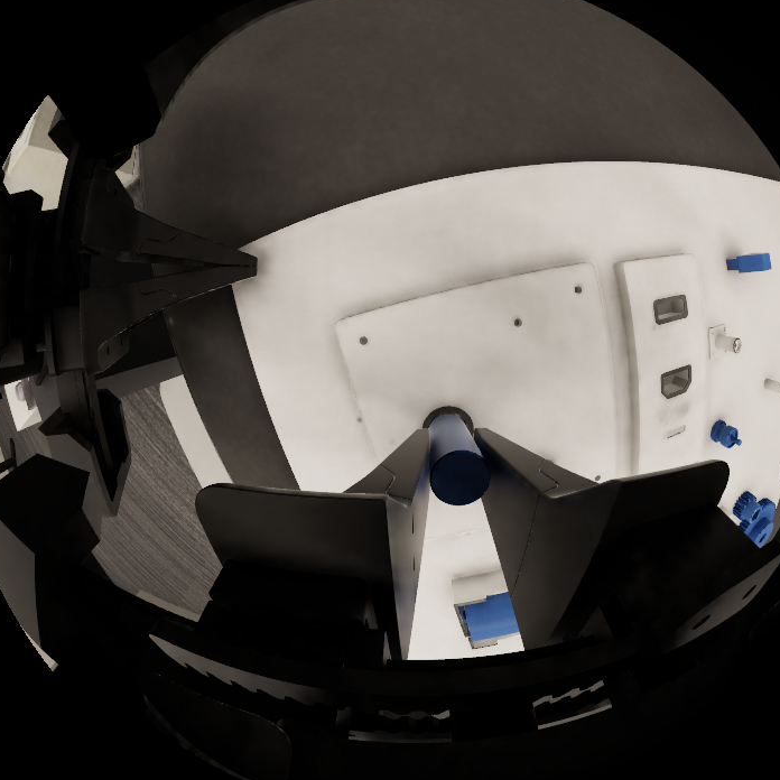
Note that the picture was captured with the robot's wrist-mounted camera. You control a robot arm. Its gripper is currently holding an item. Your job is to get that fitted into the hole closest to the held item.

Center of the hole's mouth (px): (447, 430)
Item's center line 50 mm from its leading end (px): (462, 481)
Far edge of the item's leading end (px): (450, 451)
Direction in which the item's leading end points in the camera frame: [0.01, -0.09, 1.00]
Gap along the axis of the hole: 2 mm
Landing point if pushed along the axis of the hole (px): (447, 430)
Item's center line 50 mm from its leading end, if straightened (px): (456, 503)
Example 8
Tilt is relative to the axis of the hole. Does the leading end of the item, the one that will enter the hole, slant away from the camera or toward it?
away
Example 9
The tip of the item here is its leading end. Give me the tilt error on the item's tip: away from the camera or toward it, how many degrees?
Away from the camera, 7.5°
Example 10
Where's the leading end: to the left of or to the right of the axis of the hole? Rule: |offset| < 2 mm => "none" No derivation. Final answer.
none
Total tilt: 7.9°
